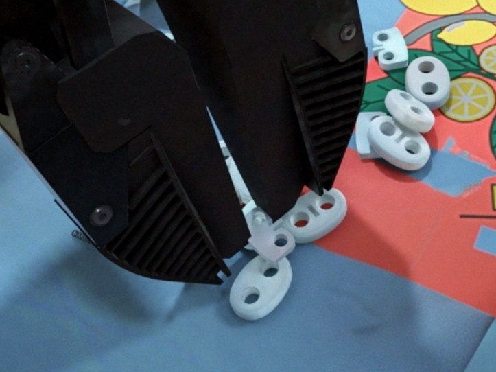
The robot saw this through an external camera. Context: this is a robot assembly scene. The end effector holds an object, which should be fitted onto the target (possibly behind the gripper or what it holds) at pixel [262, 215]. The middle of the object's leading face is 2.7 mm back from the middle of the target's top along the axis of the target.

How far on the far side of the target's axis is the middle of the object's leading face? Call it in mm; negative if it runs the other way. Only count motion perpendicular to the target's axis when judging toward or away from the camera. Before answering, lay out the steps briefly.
Lower end at [267, 235], target at [262, 215]
Gap along the axis ≈ 2.7 mm
Pushed straight on, it lands at [269, 240]
Its miss has a component of 25.8 px to the near side
Scale that way ≈ 2.67 px/mm
Offset = 25.8 / 2.67 = 9.7 mm
Answer: -9.7
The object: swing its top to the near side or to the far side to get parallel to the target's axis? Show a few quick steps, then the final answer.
If it were straight, the object would be seen about 32° from end-on
It's seen about 25° from end-on
Its top leans 32 - 25 = 7° to the near side, so its lower end points to the far side
Answer: Far side
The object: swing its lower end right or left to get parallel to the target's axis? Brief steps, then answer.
Lower end at [267, 235]
10 mm back along its center line: [265, 221]
If it were straight, that would be at [261, 219]
The difference has a component of 2.4 px right
At about 3.4 px/mm, that's 2.4 / 3.4 = 0.7 mm
Its top leans asin(0.7 / 10) = 4° that way, so its lower end points left
Answer: Right
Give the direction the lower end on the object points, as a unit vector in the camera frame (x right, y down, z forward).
[0.03, 0.43, 0.90]
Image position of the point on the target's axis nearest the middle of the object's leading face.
[260, 210]
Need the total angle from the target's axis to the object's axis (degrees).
8 degrees
